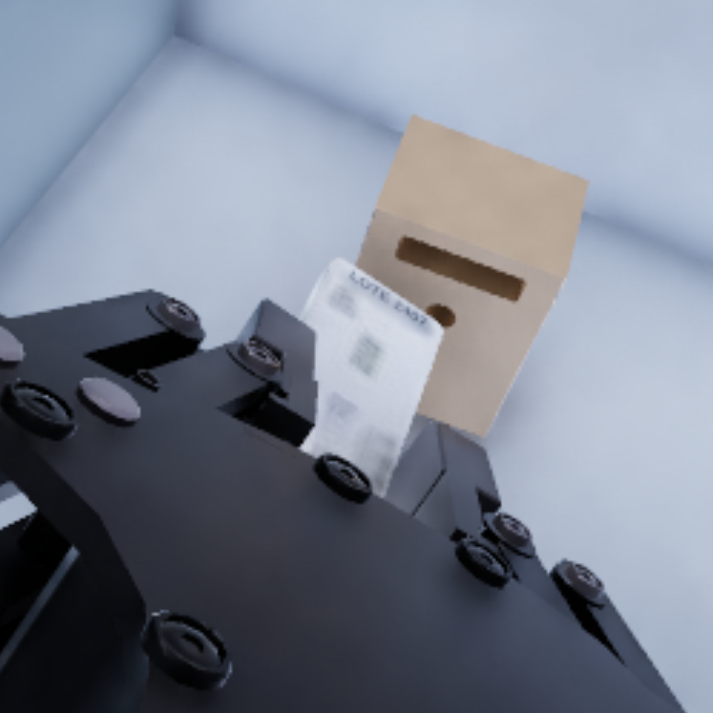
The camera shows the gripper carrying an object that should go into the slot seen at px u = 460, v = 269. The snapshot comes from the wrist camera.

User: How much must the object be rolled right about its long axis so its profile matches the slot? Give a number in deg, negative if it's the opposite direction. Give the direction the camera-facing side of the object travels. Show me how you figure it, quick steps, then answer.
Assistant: Across its leading end, its midline runs from (329, 262) to (438, 335)
Matched to the slot, that would run from (323, 274) to (446, 323)
So it's rolled about 15° right
=> -15
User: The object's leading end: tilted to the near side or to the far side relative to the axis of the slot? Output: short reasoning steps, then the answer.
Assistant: If it were straight, the object would be seen about 45° from end-on
It's seen about 39° from end-on
Its back end leans 45 - 39 = 6° to the near side, so its leading end points to the far side
=> Far side
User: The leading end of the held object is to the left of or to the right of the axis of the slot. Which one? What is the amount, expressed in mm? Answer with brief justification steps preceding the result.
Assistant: Leading end at (384, 299), slot at (460, 269)
Gap along the axis ≈ 11.0 mm
Pushed straight in, it lands at (401, 252)
Its miss has a component of 60.7 px left
Scale that way ≈ 6.42 px/mm
Offset = 60.7 / 6.42 = 9.5 mm
=> 9.5 mm left
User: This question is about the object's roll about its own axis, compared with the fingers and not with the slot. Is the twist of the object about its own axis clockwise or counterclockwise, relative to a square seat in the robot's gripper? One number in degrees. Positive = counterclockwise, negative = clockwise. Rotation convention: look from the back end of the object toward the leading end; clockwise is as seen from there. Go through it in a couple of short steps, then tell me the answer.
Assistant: Across its leading end, its midline runs from (329, 262) to (438, 335)
Square in the fingers, that would run from (330, 260) to (437, 336)
So it's rolled about 2° counterclockwise
=> 2
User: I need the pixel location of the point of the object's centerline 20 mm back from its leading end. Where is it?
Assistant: (349, 382)
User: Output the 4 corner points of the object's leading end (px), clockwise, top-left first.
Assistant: (337, 252), (447, 326), (430, 343), (322, 271)
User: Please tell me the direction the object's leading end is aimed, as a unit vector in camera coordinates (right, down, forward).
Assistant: [0.23, -0.60, 0.77]
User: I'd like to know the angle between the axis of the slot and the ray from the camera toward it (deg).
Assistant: 43
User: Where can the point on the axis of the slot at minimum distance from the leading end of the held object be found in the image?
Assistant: (445, 316)
